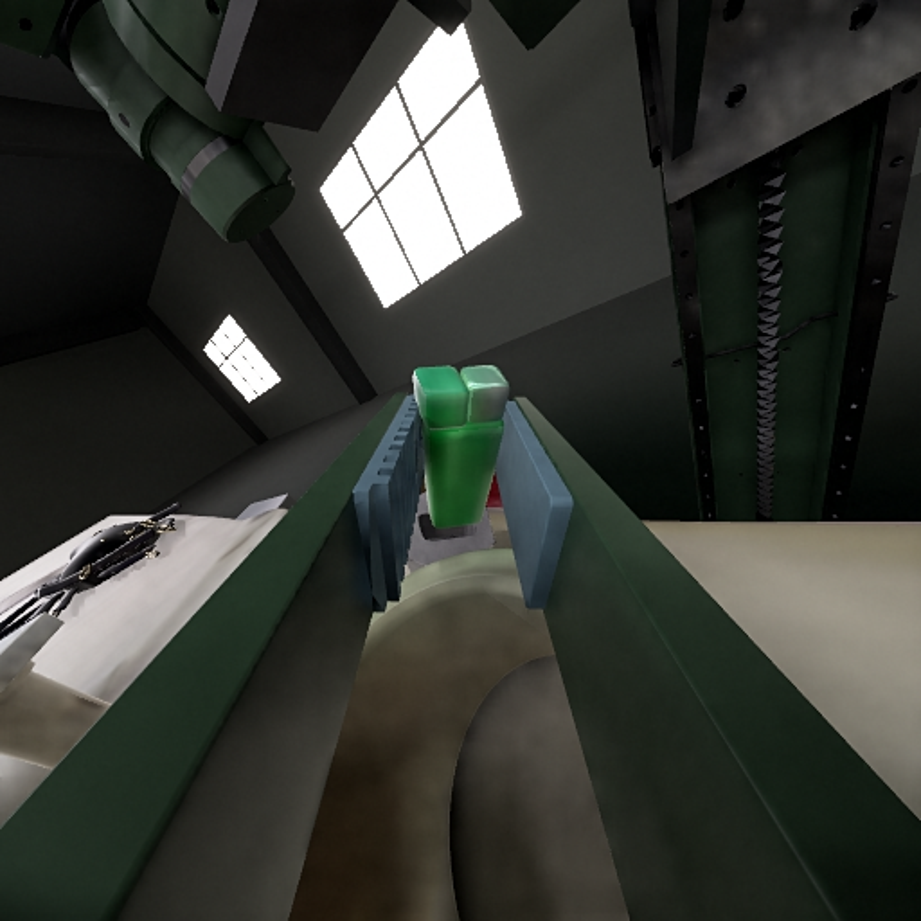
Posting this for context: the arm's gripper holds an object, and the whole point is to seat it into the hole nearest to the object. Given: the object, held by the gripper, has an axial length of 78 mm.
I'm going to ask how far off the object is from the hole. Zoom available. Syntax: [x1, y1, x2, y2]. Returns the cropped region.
[360, 390, 550, 580]
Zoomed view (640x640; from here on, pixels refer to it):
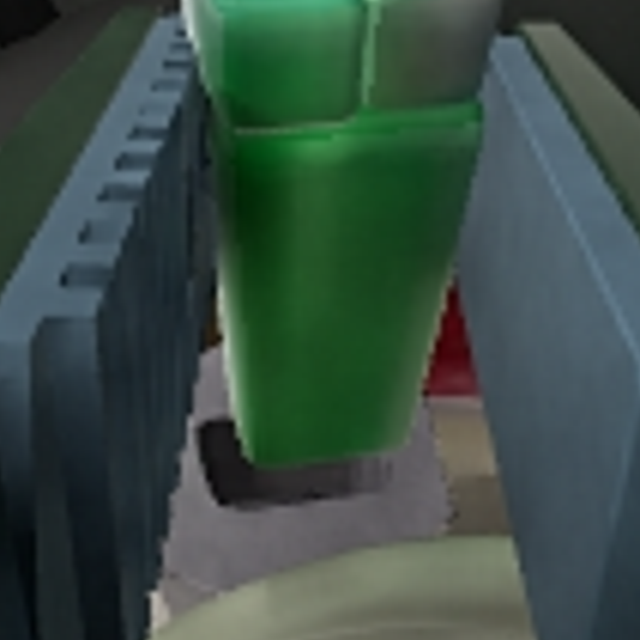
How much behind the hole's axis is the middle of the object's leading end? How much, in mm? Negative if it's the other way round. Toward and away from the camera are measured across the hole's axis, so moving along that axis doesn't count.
2.1
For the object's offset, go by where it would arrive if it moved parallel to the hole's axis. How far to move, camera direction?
2.1 mm toward the camera.
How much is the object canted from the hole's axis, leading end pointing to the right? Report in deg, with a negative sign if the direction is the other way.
-1
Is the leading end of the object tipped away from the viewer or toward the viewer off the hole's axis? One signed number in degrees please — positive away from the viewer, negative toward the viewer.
0
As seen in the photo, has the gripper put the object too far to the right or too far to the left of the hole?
It has put it too far to the right.
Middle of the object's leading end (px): (319, 430)
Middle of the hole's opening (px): (292, 454)
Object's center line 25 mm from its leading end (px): (328, 340)
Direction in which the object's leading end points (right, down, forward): [-0.06, 0.56, 0.83]
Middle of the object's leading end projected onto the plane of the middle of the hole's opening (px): (318, 441)
